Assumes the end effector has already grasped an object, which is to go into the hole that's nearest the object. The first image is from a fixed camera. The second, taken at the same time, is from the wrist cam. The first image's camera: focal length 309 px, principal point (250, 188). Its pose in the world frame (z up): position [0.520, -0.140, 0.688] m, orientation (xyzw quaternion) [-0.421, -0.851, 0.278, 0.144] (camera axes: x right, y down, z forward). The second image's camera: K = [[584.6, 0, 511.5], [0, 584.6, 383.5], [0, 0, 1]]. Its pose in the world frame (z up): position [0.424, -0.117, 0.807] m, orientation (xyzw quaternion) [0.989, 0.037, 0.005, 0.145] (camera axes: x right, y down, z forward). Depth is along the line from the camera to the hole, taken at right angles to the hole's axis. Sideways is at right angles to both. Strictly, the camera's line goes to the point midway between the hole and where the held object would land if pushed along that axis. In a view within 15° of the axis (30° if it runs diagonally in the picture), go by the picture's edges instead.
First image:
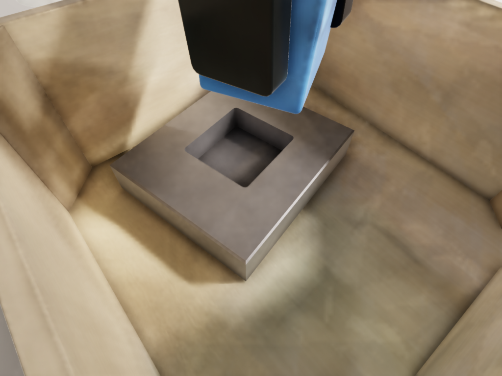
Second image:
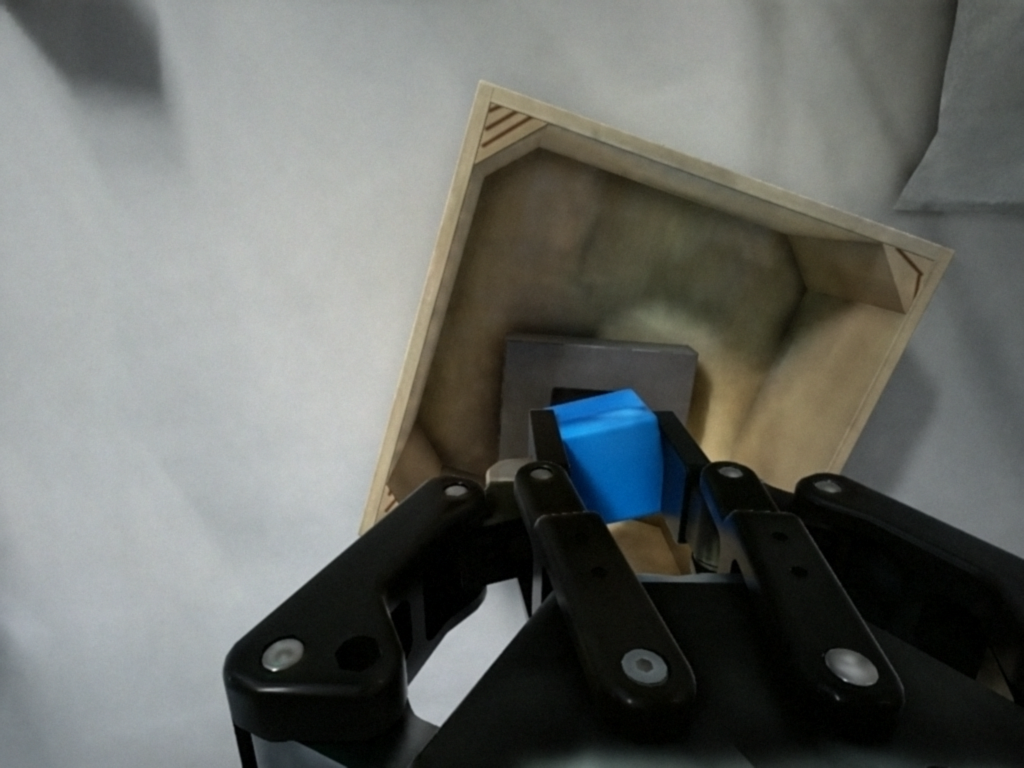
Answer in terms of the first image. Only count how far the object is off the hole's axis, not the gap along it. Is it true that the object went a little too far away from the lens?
No

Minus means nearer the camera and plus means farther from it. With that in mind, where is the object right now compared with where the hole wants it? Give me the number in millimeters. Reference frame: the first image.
-2 mm

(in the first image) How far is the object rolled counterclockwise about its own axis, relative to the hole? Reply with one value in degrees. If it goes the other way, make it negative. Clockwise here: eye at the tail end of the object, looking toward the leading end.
17.3

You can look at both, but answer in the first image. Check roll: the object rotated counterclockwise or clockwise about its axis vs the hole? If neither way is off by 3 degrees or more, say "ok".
Counterclockwise

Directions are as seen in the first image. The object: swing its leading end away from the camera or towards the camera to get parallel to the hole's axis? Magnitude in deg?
2.8 degrees towards
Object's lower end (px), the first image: (265, 70)
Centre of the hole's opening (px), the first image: (240, 143)
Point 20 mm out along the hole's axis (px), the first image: (238, 98)
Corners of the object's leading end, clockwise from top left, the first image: (238, 33), (324, 53), (299, 117), (198, 90)
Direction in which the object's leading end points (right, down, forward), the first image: [-0.03, 0.55, 0.83]
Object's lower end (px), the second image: (593, 439)
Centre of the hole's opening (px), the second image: (589, 426)
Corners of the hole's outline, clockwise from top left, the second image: (551, 386), (635, 392), (625, 465), (544, 459)
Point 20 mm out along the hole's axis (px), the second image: (597, 448)
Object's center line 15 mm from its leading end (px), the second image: (602, 457)
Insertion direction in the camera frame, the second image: [0.00, -0.29, 0.96]
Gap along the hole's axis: 31 mm
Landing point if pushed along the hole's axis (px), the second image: (582, 407)
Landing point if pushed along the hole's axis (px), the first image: (261, 146)
